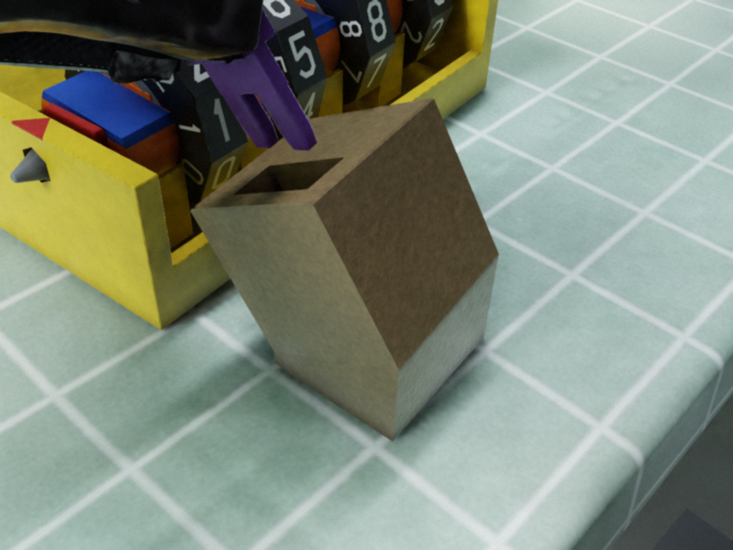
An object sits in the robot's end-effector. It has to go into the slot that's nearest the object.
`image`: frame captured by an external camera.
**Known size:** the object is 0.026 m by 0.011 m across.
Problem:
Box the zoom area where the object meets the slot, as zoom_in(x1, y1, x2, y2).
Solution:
zoom_in(170, 10, 430, 270)
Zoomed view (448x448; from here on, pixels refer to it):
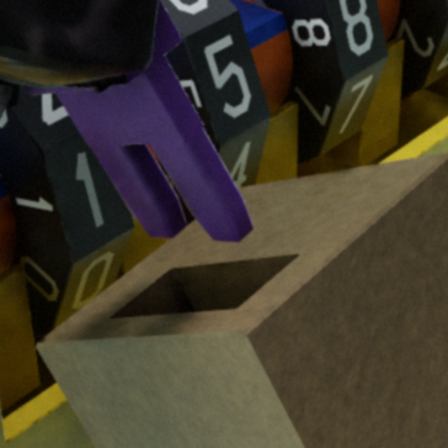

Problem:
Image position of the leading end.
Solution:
(202, 235)

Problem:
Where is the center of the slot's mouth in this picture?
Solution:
(201, 287)

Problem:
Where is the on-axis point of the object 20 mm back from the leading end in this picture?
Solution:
(130, 114)

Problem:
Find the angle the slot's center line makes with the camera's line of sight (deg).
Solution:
73.2°

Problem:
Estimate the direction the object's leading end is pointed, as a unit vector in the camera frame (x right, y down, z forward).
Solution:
[0.44, 0.74, 0.51]

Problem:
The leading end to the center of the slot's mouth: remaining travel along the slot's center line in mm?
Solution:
5.2 mm

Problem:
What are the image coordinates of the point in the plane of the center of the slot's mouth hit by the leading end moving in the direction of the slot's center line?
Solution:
(218, 266)

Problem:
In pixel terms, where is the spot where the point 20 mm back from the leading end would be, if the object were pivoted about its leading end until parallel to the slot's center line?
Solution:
(136, 108)

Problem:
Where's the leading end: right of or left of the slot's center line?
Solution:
right

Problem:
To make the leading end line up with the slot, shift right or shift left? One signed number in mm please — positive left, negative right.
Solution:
3.5

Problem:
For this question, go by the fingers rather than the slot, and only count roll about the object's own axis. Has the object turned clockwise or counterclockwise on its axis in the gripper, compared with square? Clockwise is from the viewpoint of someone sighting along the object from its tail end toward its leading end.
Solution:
clockwise

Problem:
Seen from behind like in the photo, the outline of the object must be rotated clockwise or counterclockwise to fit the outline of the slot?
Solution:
counterclockwise

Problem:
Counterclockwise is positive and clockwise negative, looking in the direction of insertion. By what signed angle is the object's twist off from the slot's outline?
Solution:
-8.4°

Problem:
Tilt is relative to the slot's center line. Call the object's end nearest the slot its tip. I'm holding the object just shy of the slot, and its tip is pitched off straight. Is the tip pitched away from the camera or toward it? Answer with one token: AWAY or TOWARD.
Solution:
AWAY

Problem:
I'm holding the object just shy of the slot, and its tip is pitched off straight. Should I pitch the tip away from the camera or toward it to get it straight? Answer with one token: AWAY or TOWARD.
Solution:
TOWARD

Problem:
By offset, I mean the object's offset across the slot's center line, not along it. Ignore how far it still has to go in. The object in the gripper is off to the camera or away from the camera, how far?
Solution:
Away from the camera, 5.3 mm.

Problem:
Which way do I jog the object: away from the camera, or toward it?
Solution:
toward
